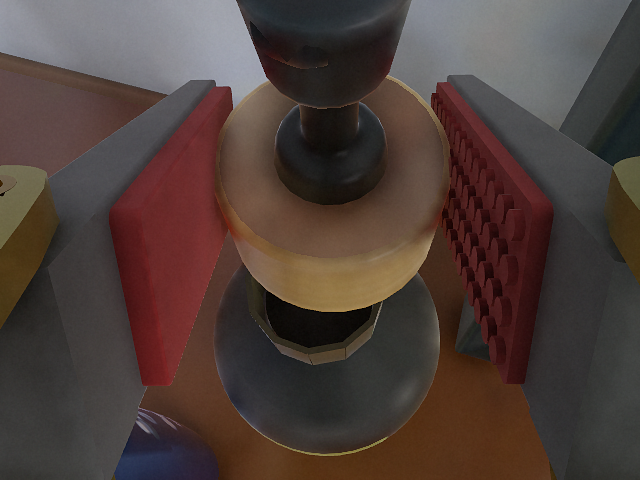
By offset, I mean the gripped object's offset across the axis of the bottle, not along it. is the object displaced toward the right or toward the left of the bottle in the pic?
toward the right
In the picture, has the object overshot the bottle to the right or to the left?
It has overshot to the right.
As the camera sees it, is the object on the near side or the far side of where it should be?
the far side
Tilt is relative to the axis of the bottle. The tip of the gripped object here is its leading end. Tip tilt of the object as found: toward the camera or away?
As found, the tip is tilted 5.3° toward the camera.
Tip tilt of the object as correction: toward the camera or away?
As correction, the tip should be tilted 5.3° away from the camera.
